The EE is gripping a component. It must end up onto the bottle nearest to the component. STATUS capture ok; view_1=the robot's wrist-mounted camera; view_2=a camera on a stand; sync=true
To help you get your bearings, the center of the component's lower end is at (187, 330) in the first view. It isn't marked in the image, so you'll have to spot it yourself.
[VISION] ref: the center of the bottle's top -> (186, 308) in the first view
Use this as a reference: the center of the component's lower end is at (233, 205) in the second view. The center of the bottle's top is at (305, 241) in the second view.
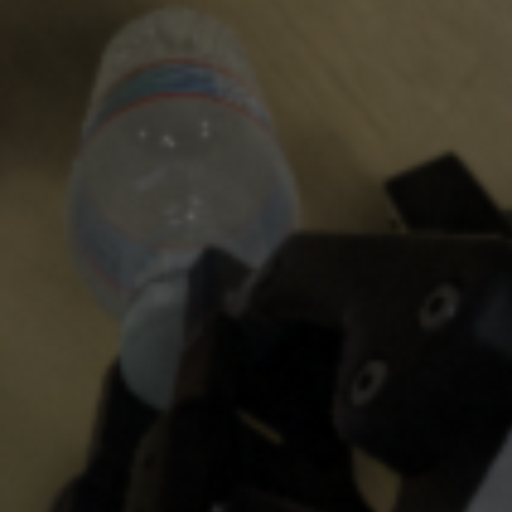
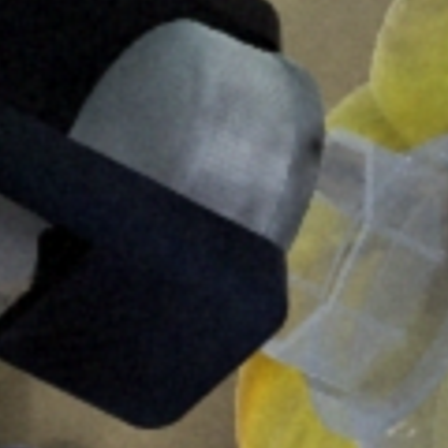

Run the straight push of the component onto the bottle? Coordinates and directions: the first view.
Yes. It's lined up and straight, so guide it straight on.
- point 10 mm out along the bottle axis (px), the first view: (188, 332)
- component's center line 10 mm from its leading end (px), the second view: (145, 163)
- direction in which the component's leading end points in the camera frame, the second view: [0.82, 0.37, 0.44]
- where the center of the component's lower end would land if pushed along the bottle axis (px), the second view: (303, 237)
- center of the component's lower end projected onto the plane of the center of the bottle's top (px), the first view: (186, 311)
